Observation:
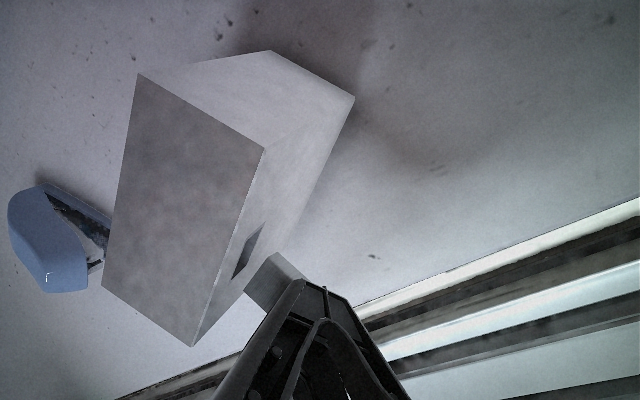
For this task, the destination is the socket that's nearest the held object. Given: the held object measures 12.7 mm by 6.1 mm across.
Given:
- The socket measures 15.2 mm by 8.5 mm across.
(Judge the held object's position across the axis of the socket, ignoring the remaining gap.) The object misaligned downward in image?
Yes
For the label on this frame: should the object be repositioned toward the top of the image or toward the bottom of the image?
Top
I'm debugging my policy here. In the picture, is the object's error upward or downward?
Downward
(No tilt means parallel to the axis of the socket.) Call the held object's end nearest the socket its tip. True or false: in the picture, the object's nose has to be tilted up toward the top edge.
False
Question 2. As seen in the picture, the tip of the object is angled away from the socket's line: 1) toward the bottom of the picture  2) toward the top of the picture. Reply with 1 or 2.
2
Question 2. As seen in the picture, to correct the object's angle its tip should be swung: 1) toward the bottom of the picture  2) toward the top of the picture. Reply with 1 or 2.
1
